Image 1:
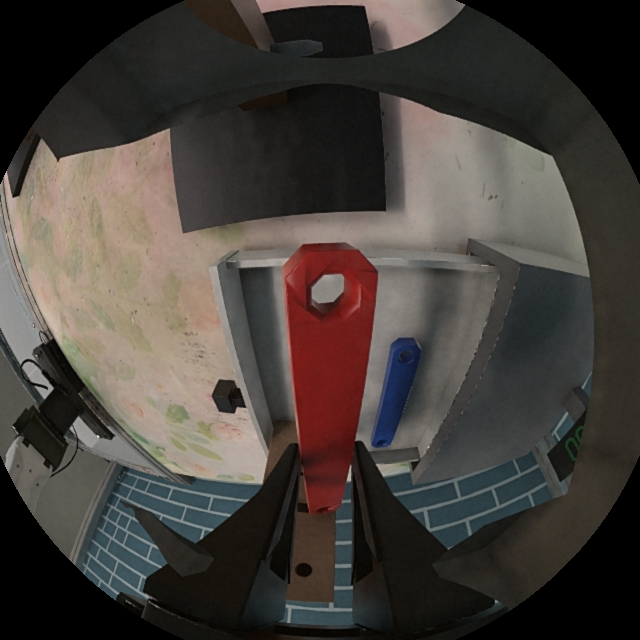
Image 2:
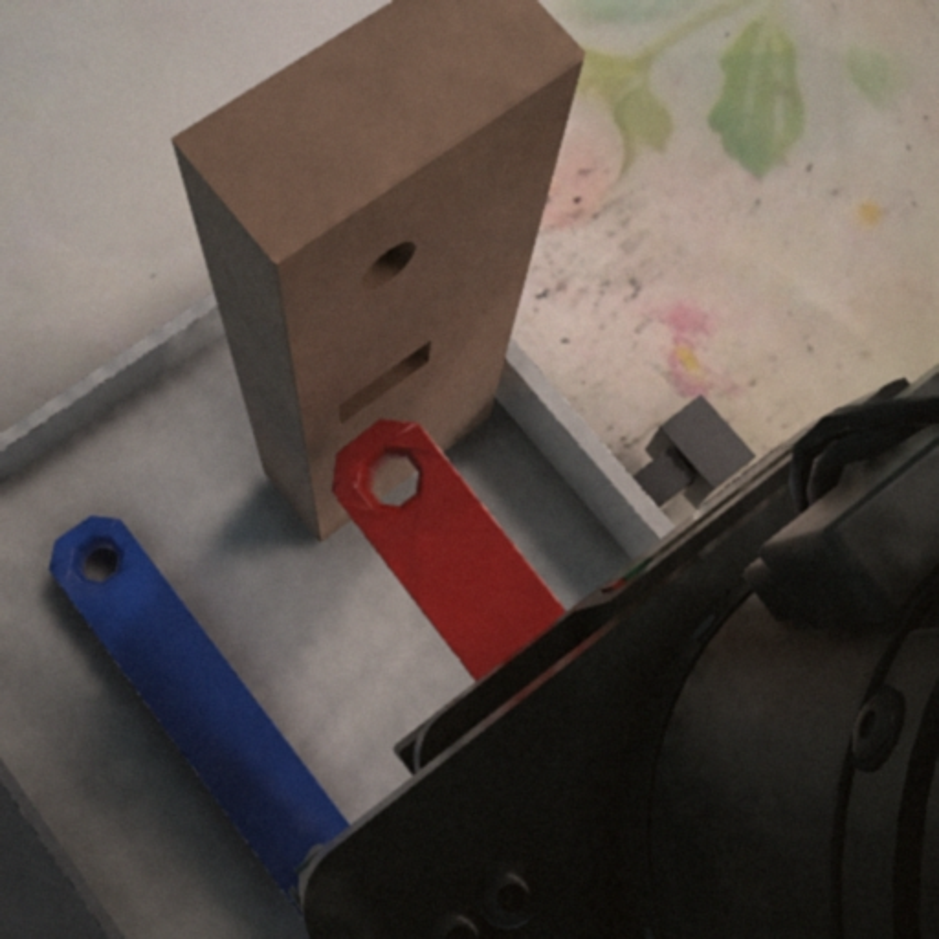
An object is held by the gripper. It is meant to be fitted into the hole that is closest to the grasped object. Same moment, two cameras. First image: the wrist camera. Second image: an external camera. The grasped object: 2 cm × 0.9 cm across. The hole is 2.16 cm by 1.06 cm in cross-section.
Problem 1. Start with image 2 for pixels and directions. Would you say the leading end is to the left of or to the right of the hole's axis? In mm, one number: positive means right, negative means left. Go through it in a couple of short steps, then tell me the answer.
Leading end at (362, 439), hole at (385, 383)
Gap along the axis ≈ 7.1 mm
Pushed straight in, it lands at (339, 410)
Its miss has a component of 53.2 px left
Scale that way ≈ 5.35 px/mm
Offset = 53.2 / 5.35 = 9.9 mm
So: -9.9
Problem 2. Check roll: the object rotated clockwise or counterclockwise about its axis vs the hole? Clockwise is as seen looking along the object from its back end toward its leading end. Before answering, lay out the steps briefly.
Across its leading end, its midline runs from (334, 461) to (390, 417)
Matched to the hole, that would run from (333, 459) to (390, 419)
So it's rolled about 15° counterclockwise
So: counterclockwise
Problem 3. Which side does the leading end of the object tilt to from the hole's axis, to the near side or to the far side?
near side
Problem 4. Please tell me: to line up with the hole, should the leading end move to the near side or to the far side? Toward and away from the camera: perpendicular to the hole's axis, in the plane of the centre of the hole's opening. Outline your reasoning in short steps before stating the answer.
Image 2: leading end at (362, 439), hole at (385, 383)
Image 1: leading end at (323, 507), hole at (308, 505)
Let g be the gap along the axis, d the offset away from image 2's camera, and s the offset to the right in image 2
s ≈ -9.9 mm
In image 2 it looks 5.3 mm out along the axis: 0.96 g + 0.28 d + 0.01 s = 5.3
In image 1 it looks -3.5 mm out along the axis: 0.27 g + 0.96 d + 0.06 s = -3.5
Solving: g = 7.1 mm, d = -5.0 mm
So: far side
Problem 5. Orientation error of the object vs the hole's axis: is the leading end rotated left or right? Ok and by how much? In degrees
right, 1°
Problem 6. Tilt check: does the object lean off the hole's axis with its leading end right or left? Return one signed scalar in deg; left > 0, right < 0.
-1
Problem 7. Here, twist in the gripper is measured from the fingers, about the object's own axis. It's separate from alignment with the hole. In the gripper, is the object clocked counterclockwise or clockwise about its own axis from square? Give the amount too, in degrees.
counterclockwise, 15°
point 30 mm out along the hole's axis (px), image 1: (305, 493)
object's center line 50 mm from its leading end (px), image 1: (324, 480)
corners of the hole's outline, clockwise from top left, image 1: (293, 498), (324, 499), (323, 513), (292, 511)
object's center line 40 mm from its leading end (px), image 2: (496, 612)
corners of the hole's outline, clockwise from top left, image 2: (338, 405), (431, 339), (428, 361), (340, 425)
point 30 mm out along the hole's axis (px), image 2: (485, 503)
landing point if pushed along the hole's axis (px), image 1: (323, 509)
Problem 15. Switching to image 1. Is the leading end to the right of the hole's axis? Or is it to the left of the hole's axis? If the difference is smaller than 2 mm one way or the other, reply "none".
right
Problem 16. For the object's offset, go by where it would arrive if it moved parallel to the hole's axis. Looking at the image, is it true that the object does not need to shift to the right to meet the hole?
Yes
